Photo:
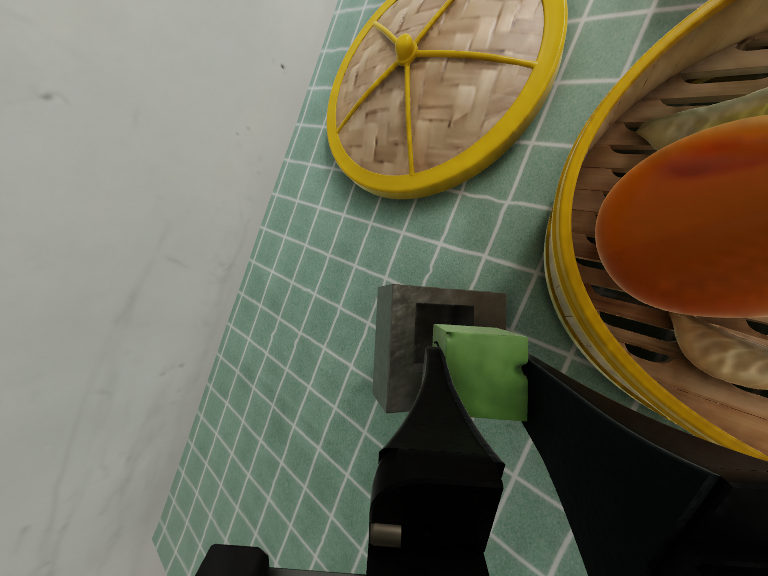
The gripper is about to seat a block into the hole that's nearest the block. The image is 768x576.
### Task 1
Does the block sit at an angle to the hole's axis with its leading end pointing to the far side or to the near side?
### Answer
far side
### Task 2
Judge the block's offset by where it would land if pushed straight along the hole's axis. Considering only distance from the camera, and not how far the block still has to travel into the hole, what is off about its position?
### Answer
It is too far from the camera
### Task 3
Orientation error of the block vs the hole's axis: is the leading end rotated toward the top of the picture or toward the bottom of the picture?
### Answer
up
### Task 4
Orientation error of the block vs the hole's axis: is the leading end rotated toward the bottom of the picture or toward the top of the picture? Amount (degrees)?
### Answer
6° up
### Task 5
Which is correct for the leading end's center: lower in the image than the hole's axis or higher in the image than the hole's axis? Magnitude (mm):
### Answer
7 mm lower
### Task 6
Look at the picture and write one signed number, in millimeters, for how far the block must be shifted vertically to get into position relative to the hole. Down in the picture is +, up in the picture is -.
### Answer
-7 mm
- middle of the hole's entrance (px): [445, 337]
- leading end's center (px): [463, 358]
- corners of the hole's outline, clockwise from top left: [415, 302], [474, 305], [473, 370], [412, 372]
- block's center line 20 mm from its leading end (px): [477, 368]
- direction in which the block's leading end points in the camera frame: [0.01, 0.05, 1.00]
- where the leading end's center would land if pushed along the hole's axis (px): [455, 354]
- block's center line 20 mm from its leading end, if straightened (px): [490, 367]
